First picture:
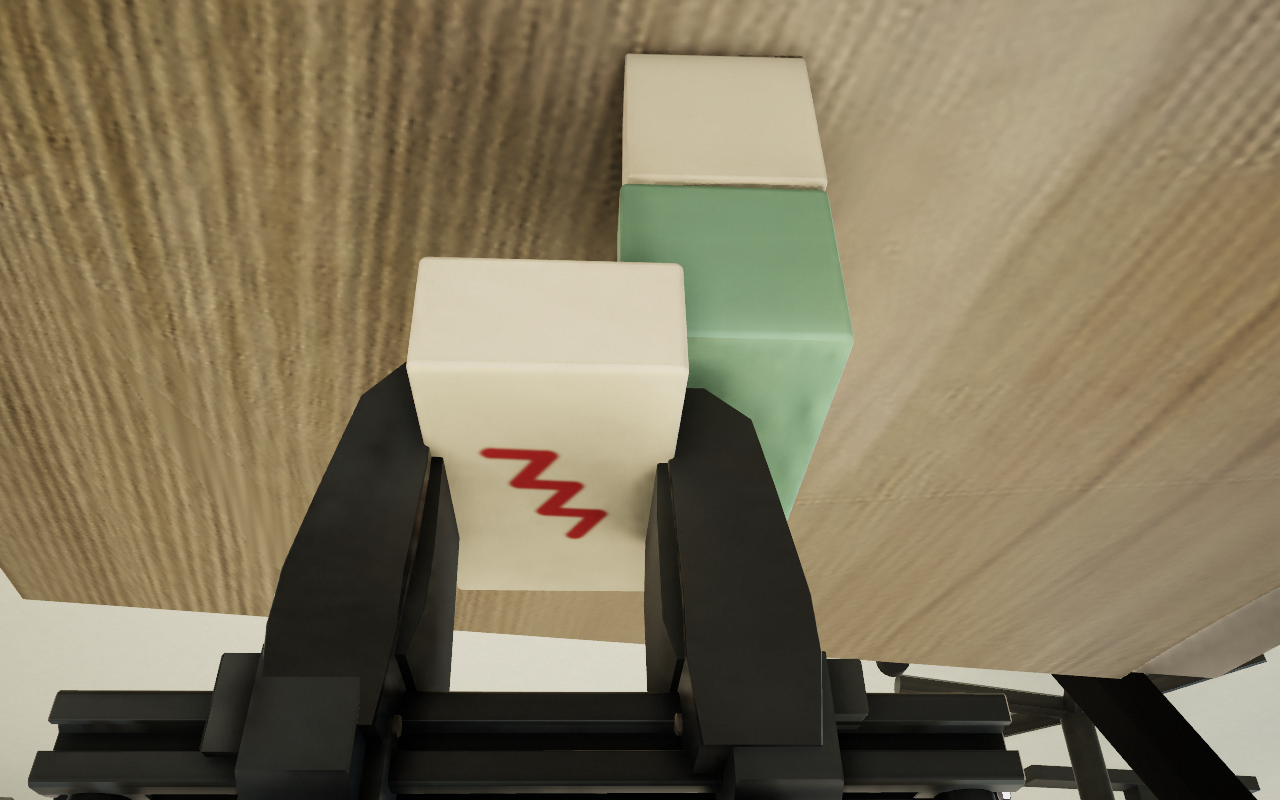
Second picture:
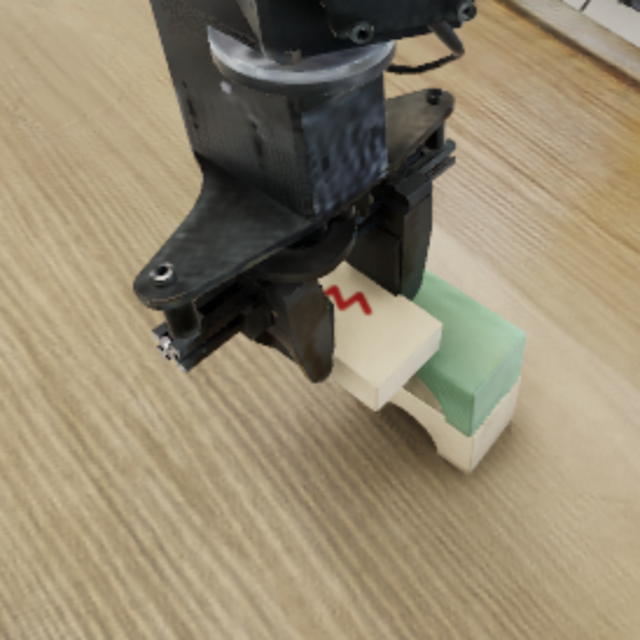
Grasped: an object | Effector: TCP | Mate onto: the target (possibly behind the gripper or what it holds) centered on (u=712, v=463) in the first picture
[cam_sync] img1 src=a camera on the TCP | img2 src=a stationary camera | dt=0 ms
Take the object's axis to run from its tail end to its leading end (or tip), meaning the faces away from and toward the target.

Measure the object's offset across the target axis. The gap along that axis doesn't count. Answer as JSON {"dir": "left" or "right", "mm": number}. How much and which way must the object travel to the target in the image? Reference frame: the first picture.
{"dir": "right", "mm": 22.2}

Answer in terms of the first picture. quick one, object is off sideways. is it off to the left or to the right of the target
to the left

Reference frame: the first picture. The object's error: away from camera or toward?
Toward the camera.

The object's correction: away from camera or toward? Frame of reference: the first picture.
Away from the camera.

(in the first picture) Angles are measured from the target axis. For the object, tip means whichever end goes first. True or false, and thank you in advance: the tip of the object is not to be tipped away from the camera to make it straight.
False

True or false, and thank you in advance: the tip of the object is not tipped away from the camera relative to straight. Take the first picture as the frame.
True

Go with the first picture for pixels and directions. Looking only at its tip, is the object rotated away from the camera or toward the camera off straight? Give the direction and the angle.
Toward the camera, 3°
